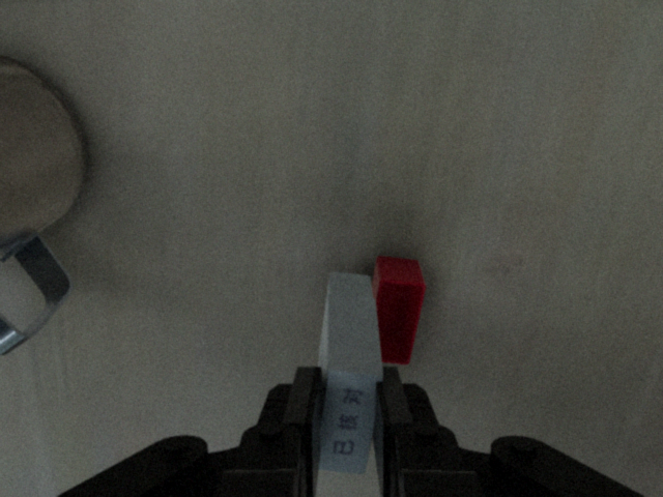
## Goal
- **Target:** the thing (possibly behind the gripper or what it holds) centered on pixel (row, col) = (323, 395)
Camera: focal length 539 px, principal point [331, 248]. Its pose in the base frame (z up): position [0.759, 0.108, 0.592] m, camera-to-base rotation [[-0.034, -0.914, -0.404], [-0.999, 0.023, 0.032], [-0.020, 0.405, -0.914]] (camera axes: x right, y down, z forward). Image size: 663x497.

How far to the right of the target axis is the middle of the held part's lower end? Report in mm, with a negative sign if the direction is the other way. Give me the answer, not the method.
-19.1
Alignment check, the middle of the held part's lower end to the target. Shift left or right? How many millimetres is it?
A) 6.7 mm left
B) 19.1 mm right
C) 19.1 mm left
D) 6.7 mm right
B
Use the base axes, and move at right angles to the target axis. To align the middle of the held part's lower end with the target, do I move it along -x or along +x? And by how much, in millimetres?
6.3 mm -x
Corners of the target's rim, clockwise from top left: [382, 281], [423, 286], [407, 363], [368, 359]
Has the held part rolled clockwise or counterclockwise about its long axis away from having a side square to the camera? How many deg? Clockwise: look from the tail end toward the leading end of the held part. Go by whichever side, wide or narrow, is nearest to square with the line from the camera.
9° clockwise
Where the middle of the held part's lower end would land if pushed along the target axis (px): [344, 310]
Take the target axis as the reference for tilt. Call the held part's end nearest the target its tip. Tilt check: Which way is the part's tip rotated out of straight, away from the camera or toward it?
The tip is rotated 2° away from the camera.
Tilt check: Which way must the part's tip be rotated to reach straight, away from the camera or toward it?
The tip must be rotated 2° toward the camera.
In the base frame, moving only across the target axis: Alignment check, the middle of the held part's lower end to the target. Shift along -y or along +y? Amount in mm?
19.5 mm -y
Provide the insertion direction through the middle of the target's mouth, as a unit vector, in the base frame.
[0.00, 0.00, -1.00]
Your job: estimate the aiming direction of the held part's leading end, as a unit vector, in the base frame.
[-0.04, 0.01, -1.00]
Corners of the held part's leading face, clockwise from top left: [330, 271], [370, 275], [357, 355], [319, 351]
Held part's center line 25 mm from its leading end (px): [345, 350]
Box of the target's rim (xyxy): [368, 281, 423, 363]
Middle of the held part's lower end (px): [344, 314]
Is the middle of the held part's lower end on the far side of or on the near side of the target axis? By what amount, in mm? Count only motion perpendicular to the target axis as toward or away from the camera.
7.6 mm to the near side
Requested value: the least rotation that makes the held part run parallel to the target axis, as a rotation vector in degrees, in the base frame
[-1, -2, 0]
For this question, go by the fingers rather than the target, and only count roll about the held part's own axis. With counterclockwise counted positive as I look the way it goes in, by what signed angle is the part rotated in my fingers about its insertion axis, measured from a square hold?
-8°
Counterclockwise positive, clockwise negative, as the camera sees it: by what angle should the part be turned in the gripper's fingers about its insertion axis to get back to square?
8°
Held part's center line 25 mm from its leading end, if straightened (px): [344, 353]
